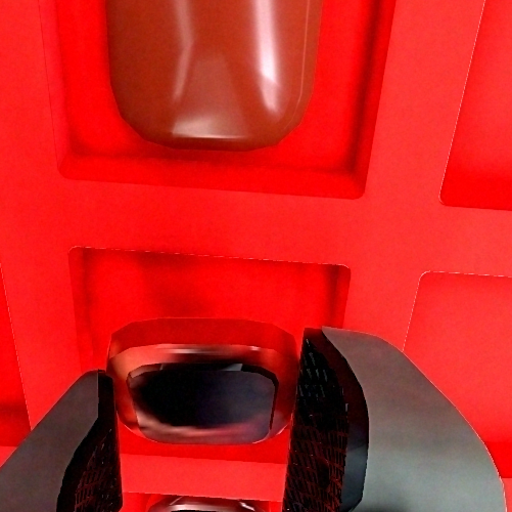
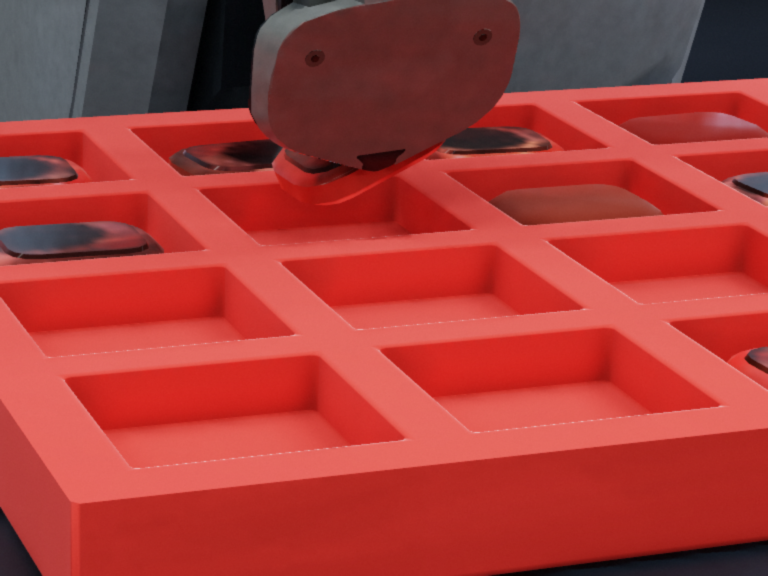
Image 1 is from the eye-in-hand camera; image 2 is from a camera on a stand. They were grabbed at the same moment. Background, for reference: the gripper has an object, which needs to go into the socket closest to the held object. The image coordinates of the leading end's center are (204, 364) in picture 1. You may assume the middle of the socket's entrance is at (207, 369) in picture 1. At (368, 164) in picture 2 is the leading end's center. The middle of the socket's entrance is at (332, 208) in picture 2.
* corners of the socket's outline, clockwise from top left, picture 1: (66, 247), (356, 260), (319, 466), (88, 456)
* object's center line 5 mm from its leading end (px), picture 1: (204, 388)
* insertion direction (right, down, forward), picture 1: [0.02, -0.62, 0.79]
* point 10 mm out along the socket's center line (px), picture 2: (333, 166)
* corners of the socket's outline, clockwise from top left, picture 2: (191, 187), (396, 174), (479, 229), (262, 244)
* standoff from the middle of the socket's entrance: 0.0098 m
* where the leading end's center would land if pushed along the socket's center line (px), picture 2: (367, 205)
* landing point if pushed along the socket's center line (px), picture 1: (206, 333)

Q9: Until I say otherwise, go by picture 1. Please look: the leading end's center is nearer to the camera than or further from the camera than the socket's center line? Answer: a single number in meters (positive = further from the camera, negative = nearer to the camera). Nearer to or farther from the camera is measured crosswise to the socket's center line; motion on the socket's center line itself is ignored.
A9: -0.0088

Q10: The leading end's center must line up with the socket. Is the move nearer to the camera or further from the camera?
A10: further

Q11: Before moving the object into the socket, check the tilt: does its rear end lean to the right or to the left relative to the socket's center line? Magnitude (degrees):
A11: 2 degrees right

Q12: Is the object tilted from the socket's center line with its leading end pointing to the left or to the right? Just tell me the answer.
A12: left

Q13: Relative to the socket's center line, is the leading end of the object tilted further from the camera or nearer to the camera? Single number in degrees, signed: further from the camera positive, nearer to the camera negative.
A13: -24

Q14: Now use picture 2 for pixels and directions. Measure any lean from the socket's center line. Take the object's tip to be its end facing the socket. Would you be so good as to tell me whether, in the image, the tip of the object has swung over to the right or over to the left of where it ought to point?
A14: It has swung 22° over to the right.

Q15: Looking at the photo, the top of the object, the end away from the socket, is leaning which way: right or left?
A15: left
